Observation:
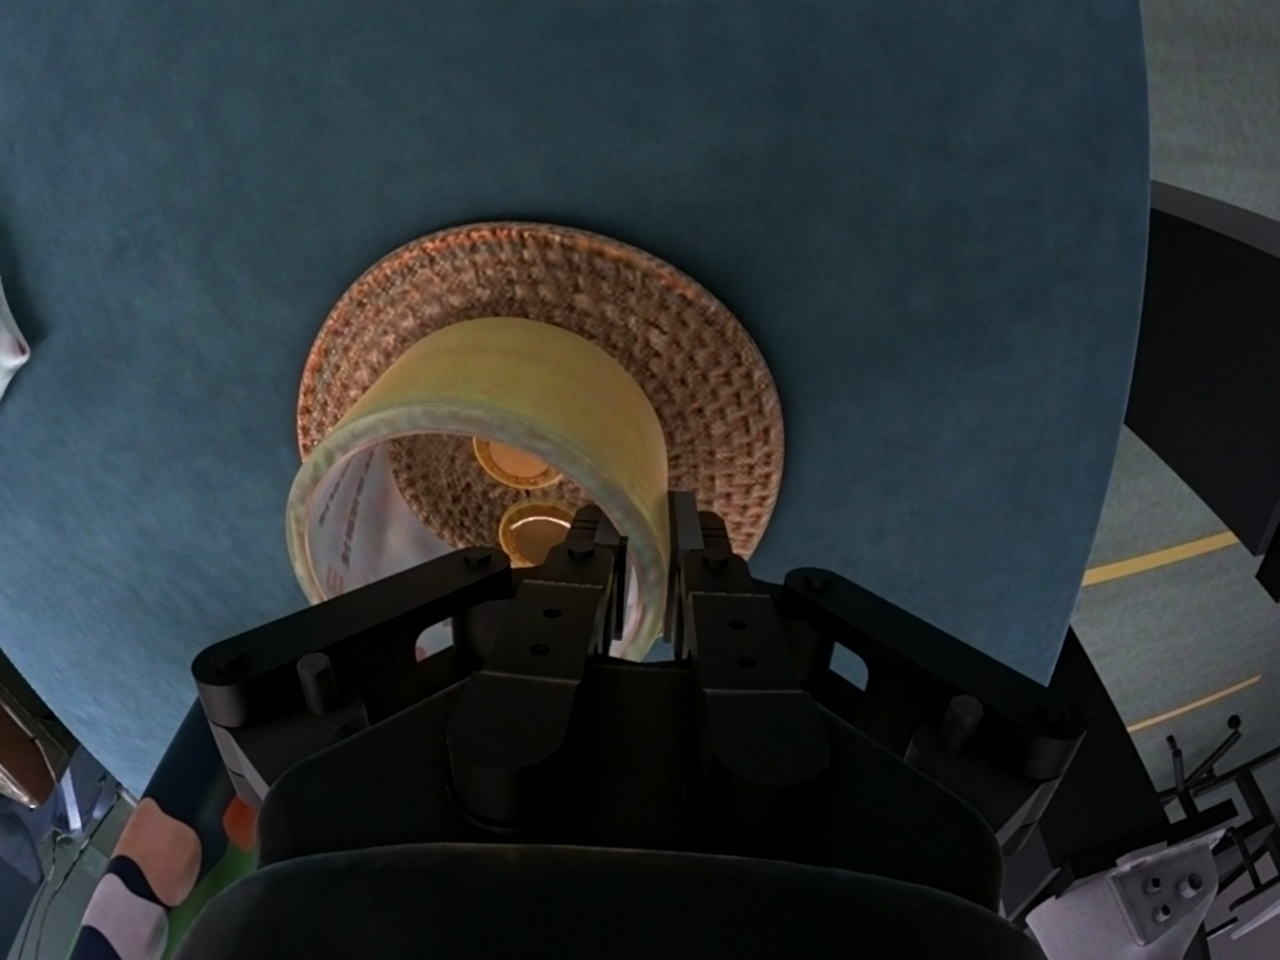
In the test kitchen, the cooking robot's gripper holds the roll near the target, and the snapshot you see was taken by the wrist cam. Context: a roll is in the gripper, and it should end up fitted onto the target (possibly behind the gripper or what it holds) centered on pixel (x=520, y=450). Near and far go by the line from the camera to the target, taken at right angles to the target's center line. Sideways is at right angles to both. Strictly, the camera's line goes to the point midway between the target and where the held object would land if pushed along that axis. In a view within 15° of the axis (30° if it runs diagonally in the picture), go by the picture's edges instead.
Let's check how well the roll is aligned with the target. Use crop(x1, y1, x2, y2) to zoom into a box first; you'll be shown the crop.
crop(290, 160, 700, 570)
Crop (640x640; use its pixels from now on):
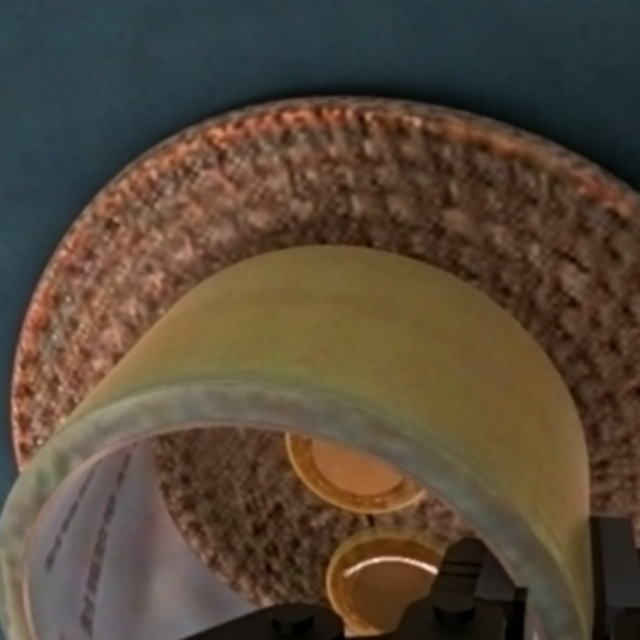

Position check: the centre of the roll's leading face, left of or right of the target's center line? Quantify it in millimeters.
0.7 mm left

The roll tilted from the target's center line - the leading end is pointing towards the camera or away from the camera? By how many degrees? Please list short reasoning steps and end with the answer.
Leading end at [346, 477]
30 mm back along its center line: [308, 573]
If it were straight, that would be at [306, 574]
The difference has a component of 1.2 px towards the camera
At about 4.77 px/mm, that's 1.2 / 4.77 = 0.3 mm
Its back end leans asin(0.3 / 30) = 1° that way, so its leading end points away from the camera
Final answer: 1° away

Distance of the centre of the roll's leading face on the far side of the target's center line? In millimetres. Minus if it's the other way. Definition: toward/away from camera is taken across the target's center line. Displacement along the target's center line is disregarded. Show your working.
Leading end at [346, 477], target at [360, 453]
Gap along the axis ≈ 1.7 mm
Pushed straight on, it lands at [348, 472]
Its miss has a component of 22.3 px away from the camera
Scale that way ≈ 4.53 px/mm
Offset = 22.3 / 4.53 = 4.9 mm
Final answer: 4.9

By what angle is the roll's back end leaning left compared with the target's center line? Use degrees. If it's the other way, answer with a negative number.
0

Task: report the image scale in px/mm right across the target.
5.4

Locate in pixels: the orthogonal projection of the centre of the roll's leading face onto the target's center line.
[358, 457]
